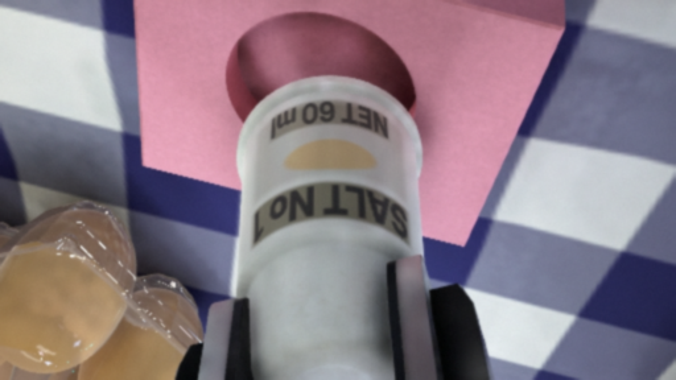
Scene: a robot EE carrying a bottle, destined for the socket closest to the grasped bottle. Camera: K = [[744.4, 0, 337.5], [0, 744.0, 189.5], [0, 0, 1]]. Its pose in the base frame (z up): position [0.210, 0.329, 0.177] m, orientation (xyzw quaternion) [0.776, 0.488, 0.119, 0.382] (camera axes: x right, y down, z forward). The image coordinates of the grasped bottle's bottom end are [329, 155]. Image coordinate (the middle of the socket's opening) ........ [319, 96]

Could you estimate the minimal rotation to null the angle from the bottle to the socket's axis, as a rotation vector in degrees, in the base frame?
[15, 2, 0]
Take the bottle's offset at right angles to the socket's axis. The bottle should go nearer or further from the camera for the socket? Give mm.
Nearer, 10.4 mm.
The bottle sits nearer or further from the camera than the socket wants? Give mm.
Further, 10.4 mm.
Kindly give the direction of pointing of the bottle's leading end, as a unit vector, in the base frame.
[0.03, -0.25, -0.97]
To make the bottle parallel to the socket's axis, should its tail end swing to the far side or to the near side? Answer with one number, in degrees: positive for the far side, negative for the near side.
+12
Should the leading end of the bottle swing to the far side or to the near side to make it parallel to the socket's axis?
near side
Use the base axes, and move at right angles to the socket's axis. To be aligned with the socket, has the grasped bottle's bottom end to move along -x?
yes
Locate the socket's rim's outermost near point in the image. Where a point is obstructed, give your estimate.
[341, 17]
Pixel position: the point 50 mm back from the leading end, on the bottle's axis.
[331, 302]
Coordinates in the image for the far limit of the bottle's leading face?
[310, 224]
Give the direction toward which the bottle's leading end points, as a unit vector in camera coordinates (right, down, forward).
[-0.02, -0.60, 0.80]
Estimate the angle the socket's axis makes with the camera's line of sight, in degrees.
41°
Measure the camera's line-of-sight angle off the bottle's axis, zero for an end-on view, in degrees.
35°
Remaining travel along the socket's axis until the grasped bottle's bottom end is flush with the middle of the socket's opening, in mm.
8.2 mm
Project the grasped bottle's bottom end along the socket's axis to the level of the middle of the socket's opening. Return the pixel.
[335, 133]
